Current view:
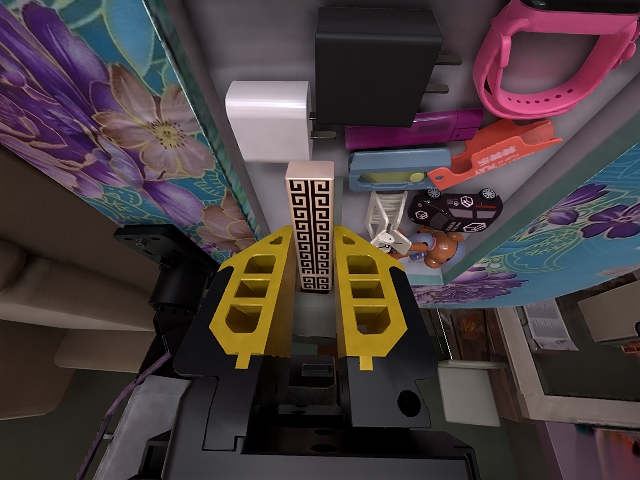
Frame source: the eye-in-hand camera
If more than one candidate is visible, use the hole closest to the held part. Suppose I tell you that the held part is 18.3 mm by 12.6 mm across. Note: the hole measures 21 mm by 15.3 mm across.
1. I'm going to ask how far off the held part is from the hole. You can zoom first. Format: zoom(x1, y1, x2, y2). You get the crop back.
zoom(240, 200, 380, 340)
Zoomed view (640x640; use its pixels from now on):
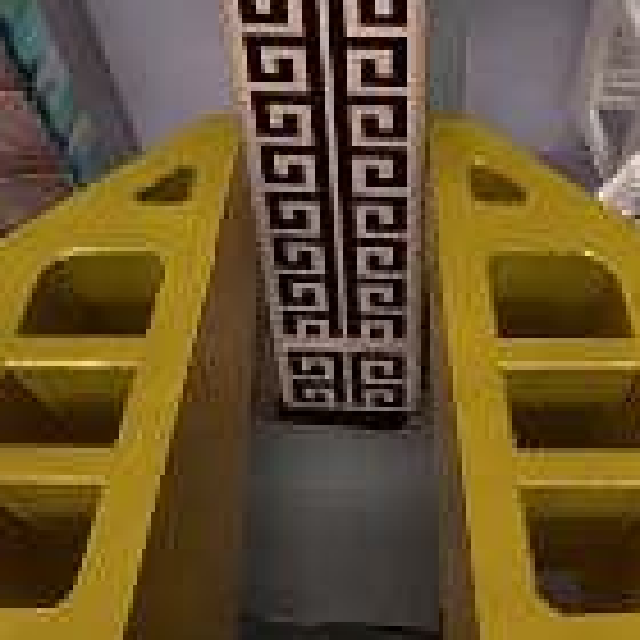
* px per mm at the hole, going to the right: 7.2
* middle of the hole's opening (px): (336, 372)
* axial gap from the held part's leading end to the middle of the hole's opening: 0.0032 m
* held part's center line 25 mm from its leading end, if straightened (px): (344, 302)

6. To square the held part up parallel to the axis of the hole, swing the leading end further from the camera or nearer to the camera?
further

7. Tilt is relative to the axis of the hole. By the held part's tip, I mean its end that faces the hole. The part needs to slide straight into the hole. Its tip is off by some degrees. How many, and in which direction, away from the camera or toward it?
12.3 degrees, toward the camera.

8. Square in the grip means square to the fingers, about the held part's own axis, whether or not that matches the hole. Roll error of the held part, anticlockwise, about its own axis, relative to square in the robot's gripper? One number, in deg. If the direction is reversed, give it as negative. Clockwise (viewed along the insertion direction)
-2.4

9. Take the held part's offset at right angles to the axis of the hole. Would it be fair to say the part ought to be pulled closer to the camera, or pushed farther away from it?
pushed

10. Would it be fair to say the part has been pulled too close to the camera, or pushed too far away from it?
pulled
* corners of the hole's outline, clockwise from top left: (268, 316), (414, 326), (407, 431), (254, 420)
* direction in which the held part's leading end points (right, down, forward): [0.02, 0.66, 0.75]
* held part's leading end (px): (351, 373)
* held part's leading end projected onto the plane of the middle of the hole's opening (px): (352, 381)
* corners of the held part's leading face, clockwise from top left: (292, 333), (418, 337), (415, 417), (282, 411)
